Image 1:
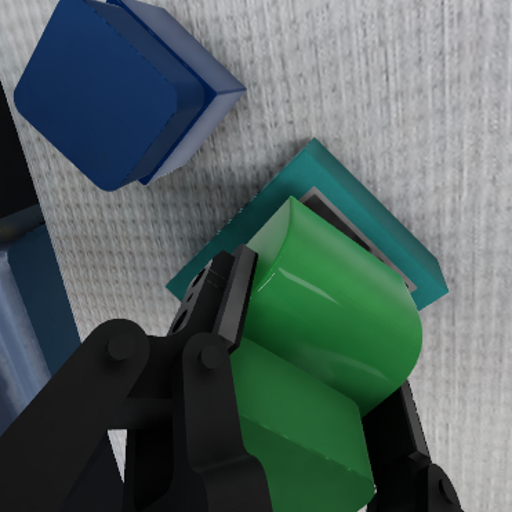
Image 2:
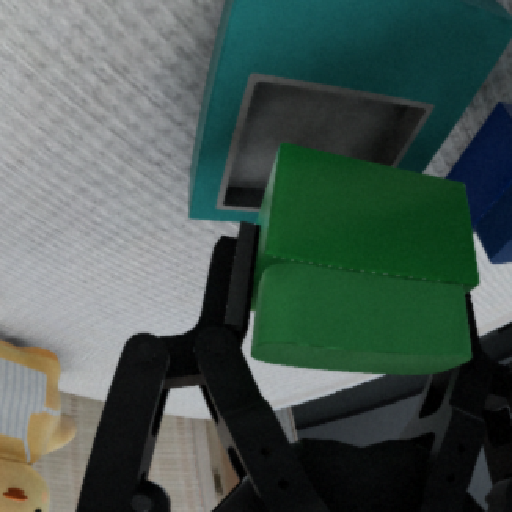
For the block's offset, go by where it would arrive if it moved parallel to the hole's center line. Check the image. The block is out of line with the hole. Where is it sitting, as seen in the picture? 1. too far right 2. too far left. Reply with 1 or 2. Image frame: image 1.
2
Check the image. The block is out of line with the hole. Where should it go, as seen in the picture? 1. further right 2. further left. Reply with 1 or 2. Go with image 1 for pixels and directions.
1
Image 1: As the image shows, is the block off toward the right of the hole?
No
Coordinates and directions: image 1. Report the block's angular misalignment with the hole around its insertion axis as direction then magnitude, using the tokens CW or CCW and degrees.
CCW 4
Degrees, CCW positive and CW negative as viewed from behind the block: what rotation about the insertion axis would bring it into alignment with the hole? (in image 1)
-4°
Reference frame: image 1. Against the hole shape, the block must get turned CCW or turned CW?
CW
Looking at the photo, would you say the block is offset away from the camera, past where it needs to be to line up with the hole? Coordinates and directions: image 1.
No
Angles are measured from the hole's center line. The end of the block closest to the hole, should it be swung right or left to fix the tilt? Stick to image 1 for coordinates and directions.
It should be swung right.
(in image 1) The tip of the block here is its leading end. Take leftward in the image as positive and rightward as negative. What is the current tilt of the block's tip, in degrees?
15°
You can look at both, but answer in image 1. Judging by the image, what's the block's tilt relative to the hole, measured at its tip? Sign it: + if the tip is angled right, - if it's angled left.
-15°
